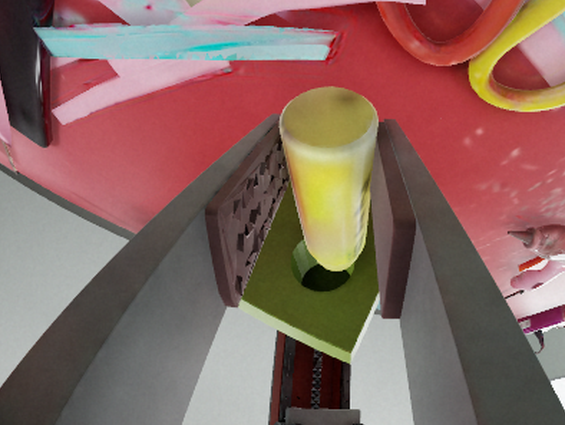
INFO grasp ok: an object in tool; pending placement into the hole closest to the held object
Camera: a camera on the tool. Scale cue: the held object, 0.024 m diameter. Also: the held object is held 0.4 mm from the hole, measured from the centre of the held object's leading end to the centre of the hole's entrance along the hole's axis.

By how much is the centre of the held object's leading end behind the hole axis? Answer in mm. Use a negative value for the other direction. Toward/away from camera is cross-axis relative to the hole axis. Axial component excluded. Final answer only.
3.0
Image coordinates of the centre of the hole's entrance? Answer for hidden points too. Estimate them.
(322, 261)
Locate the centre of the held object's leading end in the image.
(336, 253)
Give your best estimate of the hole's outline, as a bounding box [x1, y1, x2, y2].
[290, 233, 354, 291]
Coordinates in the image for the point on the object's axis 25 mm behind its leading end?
(334, 227)
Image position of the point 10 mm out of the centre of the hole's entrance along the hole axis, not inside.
(320, 252)
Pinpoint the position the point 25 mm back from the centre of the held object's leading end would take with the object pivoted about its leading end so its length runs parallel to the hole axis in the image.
(334, 226)
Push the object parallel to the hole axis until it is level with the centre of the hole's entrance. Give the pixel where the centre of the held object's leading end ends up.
(336, 253)
